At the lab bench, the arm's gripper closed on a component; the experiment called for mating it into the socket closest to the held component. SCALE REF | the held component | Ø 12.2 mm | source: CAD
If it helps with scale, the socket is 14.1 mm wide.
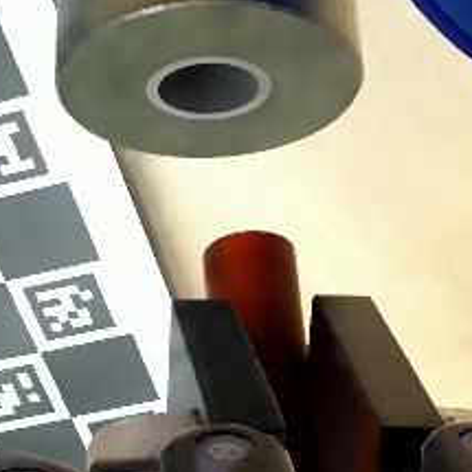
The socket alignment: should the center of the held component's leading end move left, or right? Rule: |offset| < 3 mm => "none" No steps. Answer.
Left
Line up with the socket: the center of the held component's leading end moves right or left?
Left
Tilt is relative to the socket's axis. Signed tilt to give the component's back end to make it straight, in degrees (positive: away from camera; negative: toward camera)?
+4°
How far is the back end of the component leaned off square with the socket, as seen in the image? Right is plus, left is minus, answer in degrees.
2°
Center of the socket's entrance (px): (208, 89)
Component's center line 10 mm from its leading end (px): (254, 319)
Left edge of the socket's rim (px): (157, 91)
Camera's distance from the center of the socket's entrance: 19.4 cm
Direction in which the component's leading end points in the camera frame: [-0.03, -0.86, 0.50]
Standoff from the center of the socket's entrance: 24.7 mm
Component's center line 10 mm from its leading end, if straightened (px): (251, 321)
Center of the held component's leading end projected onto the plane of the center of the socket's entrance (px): (240, 87)
